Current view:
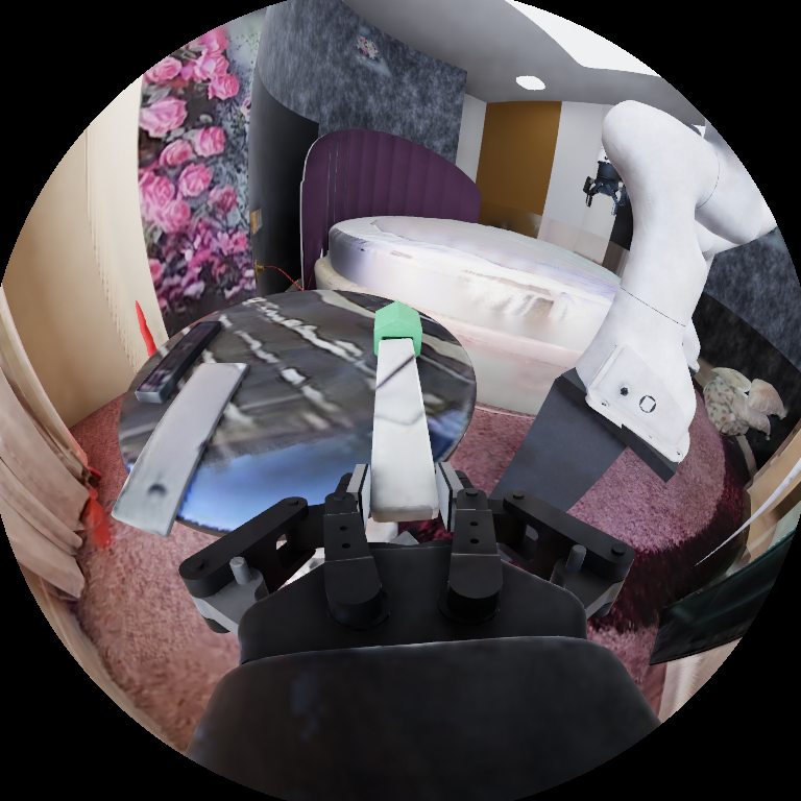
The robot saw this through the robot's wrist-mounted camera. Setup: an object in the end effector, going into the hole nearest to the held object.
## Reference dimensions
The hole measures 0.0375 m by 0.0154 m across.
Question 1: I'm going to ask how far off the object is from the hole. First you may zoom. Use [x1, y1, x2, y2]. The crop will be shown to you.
[350, 300, 470, 420]
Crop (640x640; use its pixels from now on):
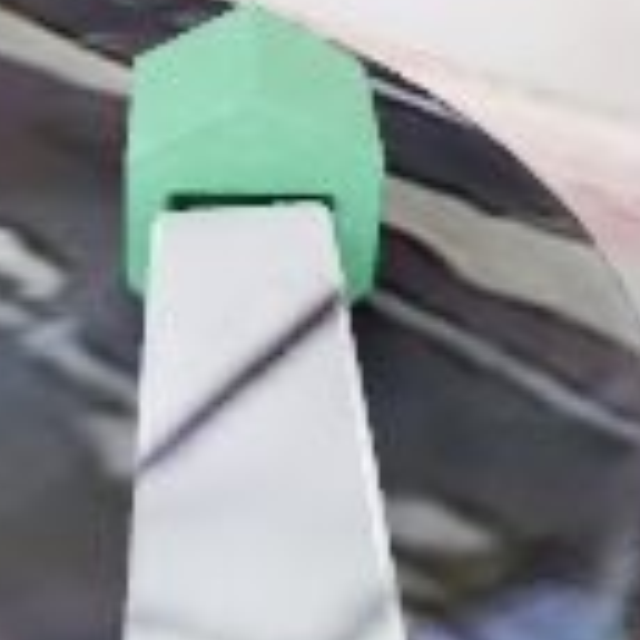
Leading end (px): (242, 233)
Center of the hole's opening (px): (253, 224)
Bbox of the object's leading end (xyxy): [157, 200, 326, 266]
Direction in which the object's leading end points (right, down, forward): [-0.04, -0.58, 0.82]
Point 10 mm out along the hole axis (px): (254, 249)
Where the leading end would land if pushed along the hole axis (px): (242, 225)
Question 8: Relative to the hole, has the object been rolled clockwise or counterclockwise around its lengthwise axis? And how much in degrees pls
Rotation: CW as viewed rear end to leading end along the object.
Counterclockwise, 6°
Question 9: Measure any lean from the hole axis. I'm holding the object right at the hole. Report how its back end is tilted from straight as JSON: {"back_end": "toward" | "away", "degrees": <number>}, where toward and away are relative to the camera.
{"back_end": "toward", "degrees": 6}
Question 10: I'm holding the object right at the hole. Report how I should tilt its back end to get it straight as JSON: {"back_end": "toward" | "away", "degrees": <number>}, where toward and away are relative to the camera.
{"back_end": "away", "degrees": 6}
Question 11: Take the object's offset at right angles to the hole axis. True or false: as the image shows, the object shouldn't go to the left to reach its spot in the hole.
True
